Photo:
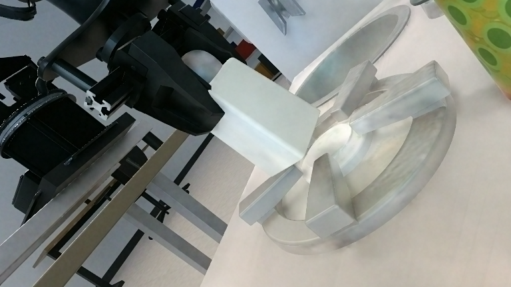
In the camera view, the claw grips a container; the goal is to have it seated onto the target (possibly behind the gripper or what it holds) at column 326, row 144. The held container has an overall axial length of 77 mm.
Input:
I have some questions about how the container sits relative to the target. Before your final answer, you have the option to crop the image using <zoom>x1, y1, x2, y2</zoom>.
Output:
<zoom>170, 57, 400, 287</zoom>
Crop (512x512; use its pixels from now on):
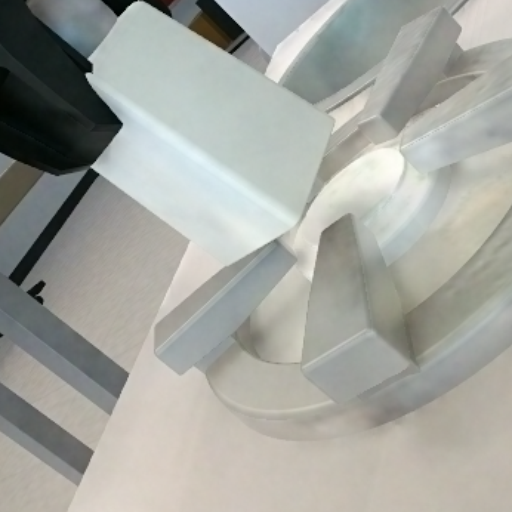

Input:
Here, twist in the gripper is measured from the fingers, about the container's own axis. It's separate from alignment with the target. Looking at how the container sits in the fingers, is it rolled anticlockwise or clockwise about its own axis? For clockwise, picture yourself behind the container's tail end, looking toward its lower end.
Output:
clockwise

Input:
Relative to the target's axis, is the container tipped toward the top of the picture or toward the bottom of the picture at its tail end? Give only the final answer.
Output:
down

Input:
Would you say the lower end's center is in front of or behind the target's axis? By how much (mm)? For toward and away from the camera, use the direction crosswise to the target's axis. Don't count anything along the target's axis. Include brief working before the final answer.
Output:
Lower end at (279, 195), target at (349, 194)
Gap along the axis ≈ 18.6 mm
Pushed straight on, it lands at (328, 241)
Its miss has a component of 18.2 px toward the viewer
Scale that way ≈ 1.57 px/mm
Offset = 18.2 / 1.57 = 11.6 mm
=> 11.6 mm in front
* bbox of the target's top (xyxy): [301, 147, 403, 245]
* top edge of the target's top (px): (397, 147)
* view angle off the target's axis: 66°
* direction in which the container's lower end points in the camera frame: [0.82, 0.54, 0.18]
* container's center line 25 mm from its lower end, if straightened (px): (210, 129)
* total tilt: 9°
